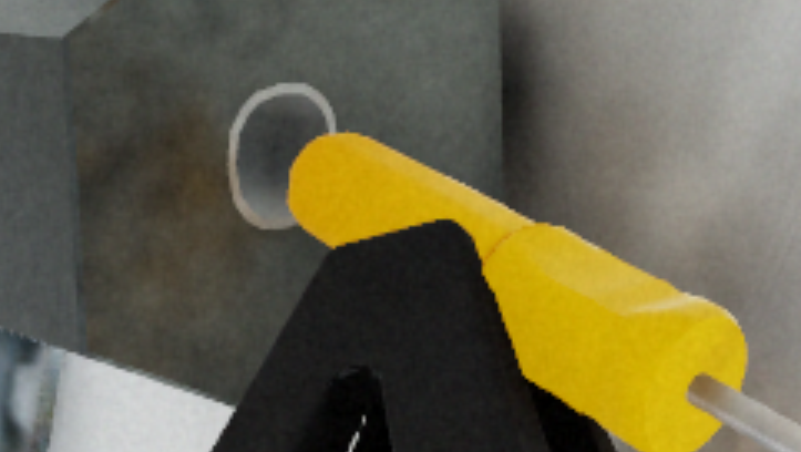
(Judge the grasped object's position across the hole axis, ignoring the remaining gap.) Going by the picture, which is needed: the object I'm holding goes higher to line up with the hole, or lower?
higher
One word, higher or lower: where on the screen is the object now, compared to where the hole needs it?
lower
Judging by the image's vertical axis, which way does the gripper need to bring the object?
Up
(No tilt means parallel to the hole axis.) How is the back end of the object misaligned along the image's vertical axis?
Tilted down
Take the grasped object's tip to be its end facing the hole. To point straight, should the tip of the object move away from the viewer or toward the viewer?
toward
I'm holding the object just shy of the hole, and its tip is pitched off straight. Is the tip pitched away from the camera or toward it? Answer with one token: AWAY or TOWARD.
AWAY
